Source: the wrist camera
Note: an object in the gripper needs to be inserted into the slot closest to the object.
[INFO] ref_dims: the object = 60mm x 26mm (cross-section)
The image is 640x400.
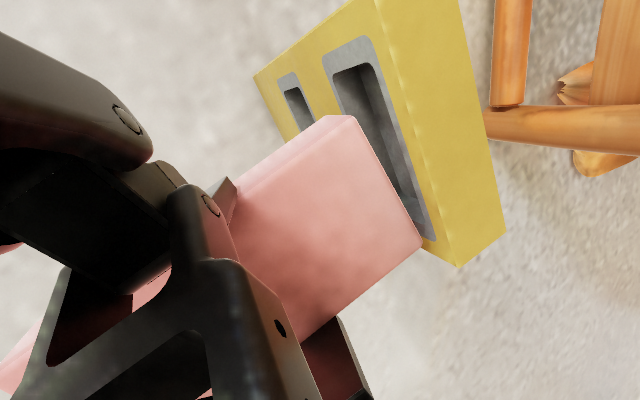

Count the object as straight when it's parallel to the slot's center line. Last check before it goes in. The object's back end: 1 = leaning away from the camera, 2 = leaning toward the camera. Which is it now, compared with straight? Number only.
1

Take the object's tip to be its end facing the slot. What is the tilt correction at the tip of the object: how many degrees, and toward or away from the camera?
8° away from the camera

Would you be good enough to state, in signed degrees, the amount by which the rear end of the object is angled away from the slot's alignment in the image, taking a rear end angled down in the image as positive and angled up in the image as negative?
+5°

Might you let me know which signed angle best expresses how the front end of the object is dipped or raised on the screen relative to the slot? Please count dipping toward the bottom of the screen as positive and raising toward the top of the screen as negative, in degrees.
-5°

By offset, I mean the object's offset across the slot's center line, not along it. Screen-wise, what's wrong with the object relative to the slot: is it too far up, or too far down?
It's too far down on the screen.
